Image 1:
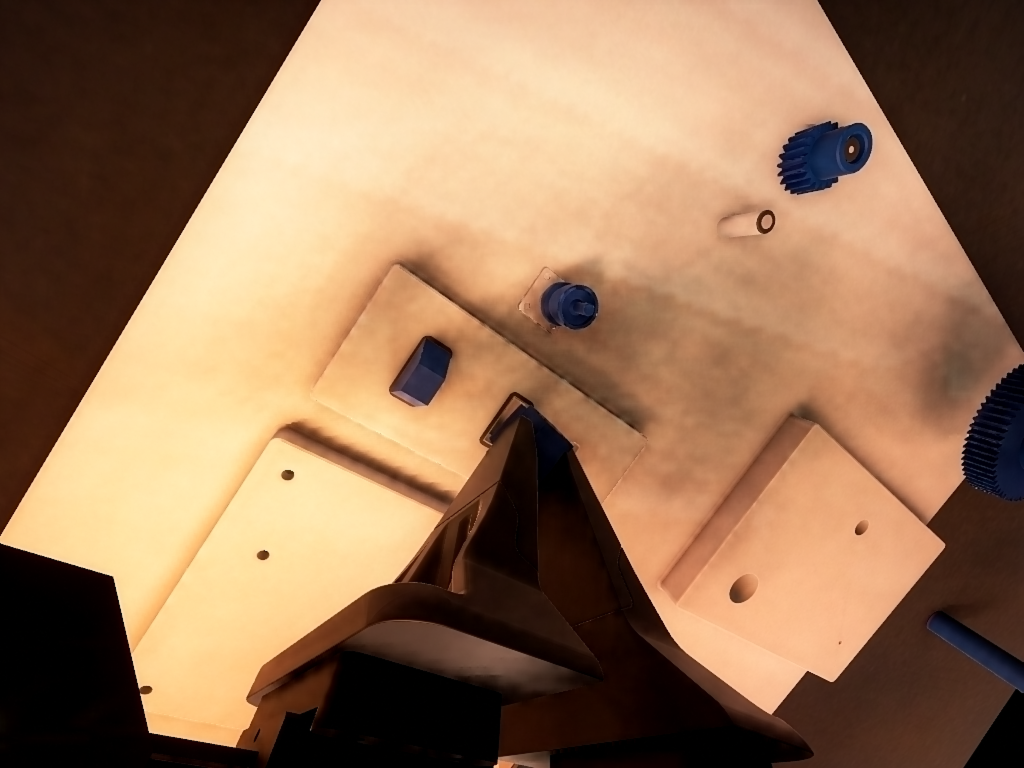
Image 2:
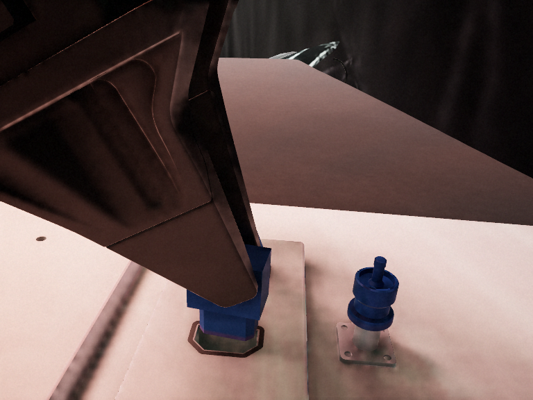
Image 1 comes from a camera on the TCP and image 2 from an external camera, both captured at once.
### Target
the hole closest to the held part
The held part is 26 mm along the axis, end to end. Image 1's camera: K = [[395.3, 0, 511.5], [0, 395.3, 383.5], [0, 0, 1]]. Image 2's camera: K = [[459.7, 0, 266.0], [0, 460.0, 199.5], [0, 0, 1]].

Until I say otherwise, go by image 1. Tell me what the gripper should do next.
It's lined up and straight, so push it straight in.
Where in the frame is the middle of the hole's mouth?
[510, 425]
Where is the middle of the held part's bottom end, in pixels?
[513, 427]
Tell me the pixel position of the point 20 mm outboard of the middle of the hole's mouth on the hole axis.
[526, 448]
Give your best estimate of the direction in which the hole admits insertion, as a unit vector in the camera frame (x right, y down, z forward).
[-0.26, -0.26, 0.93]
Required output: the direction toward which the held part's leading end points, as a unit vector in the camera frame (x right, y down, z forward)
[-0.25, -0.27, 0.93]
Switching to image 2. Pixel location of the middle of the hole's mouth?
[226, 338]
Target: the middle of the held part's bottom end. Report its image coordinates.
[228, 328]
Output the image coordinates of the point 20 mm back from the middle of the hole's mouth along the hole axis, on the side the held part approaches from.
[227, 284]
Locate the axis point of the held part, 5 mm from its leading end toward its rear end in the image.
[228, 314]
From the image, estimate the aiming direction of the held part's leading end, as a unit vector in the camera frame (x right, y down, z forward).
[-0.05, 0.90, 0.43]
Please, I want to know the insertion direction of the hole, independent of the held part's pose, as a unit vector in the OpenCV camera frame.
[-0.06, 0.90, 0.43]
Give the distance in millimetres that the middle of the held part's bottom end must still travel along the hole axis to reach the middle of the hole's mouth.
3.7 mm
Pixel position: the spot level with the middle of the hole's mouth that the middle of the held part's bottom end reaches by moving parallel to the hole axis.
[227, 337]
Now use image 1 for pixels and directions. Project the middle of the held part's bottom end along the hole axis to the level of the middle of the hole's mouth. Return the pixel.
[510, 423]
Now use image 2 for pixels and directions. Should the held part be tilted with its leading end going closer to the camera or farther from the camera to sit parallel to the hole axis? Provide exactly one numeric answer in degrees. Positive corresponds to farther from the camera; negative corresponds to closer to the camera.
0
